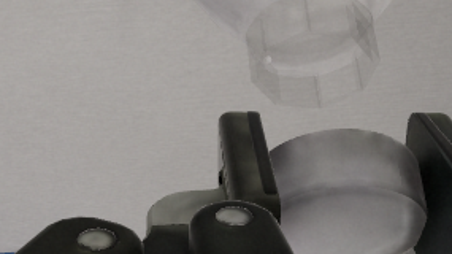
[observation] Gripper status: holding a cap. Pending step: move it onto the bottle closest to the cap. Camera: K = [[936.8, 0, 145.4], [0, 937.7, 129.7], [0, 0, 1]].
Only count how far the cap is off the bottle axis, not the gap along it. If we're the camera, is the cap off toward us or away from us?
away from us

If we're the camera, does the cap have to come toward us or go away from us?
toward us

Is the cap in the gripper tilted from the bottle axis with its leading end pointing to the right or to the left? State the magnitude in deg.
1.3 degrees right

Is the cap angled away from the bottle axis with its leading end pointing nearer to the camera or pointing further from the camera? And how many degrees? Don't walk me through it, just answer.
1.0 degrees further
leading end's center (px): x=332, y=175
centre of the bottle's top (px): x=315, y=71
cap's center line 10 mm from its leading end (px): x=339, y=223
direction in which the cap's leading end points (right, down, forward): [0.01, -0.80, 0.60]
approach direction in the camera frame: [-0.02, -0.81, 0.59]
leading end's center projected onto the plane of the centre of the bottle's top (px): x=317, y=79
